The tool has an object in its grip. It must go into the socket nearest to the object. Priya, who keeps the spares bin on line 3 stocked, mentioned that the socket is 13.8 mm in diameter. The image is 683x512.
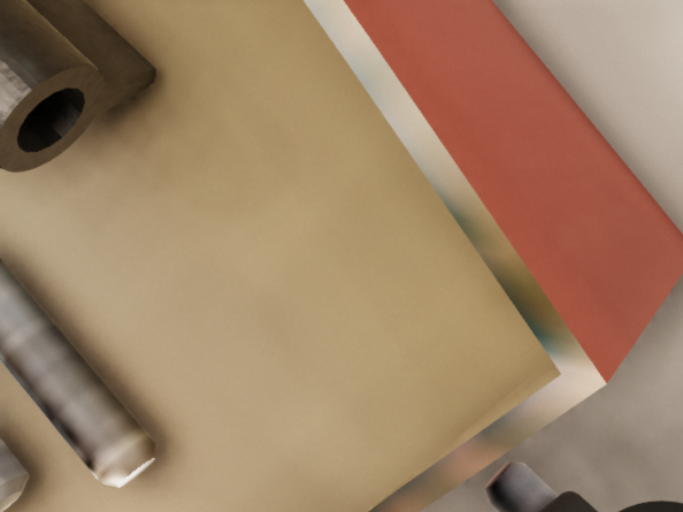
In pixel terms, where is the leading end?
x=498, y=474
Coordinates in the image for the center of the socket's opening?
x=51, y=120
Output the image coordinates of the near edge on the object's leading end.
x=501, y=477
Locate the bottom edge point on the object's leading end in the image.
x=480, y=493
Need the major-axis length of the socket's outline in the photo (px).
85 px
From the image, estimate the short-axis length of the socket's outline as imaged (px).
41 px
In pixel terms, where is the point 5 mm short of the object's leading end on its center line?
x=520, y=496
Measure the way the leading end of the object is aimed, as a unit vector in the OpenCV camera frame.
[-0.72, -0.70, -0.03]
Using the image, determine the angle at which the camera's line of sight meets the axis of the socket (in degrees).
63°
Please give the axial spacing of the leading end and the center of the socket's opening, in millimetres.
93.8 mm
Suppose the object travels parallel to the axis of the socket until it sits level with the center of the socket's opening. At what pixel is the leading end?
x=83, y=80
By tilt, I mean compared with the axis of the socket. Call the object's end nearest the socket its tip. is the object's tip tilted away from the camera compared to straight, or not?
no
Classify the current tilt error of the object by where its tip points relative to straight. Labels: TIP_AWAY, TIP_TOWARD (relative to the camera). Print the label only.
TIP_TOWARD
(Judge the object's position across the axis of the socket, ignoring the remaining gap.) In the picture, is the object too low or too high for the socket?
It's too high in the picture.
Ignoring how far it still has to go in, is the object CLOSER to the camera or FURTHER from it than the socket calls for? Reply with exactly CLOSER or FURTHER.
CLOSER
